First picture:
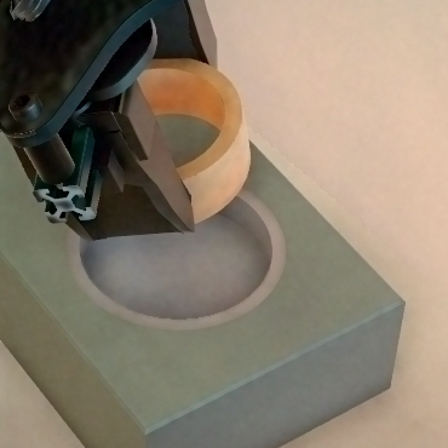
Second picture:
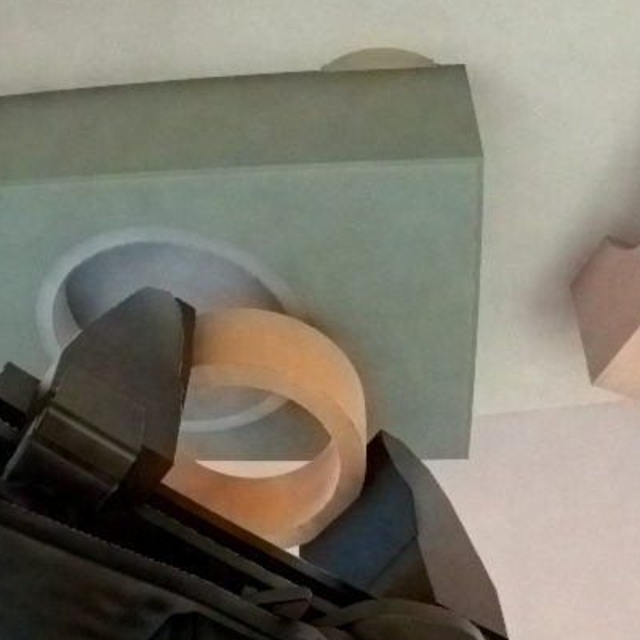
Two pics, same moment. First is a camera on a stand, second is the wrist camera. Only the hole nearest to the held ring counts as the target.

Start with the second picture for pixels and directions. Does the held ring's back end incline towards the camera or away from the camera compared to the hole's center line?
Towards
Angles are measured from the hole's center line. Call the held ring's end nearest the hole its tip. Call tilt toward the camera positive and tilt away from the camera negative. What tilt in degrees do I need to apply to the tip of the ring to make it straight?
+11°
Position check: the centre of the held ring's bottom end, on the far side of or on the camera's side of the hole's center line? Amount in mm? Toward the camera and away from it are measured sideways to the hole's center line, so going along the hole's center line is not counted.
Far side, 1.3 mm
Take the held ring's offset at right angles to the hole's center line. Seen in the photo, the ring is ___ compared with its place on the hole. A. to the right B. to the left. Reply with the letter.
A
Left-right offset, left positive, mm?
-15.6 mm
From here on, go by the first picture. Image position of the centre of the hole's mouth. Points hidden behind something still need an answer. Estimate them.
(176, 246)
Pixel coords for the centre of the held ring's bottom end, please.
(164, 164)
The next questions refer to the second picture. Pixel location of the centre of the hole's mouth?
(171, 339)
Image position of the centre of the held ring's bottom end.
(247, 408)
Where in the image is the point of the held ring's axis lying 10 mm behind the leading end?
(241, 444)
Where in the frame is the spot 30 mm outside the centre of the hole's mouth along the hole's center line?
(138, 469)
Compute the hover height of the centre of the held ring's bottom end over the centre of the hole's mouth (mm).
11.6 mm
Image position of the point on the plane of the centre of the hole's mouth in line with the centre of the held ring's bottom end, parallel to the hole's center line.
(254, 361)
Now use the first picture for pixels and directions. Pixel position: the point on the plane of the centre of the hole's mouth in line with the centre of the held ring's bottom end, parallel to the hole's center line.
(162, 199)
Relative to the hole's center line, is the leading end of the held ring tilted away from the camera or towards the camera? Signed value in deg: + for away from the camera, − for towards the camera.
+4
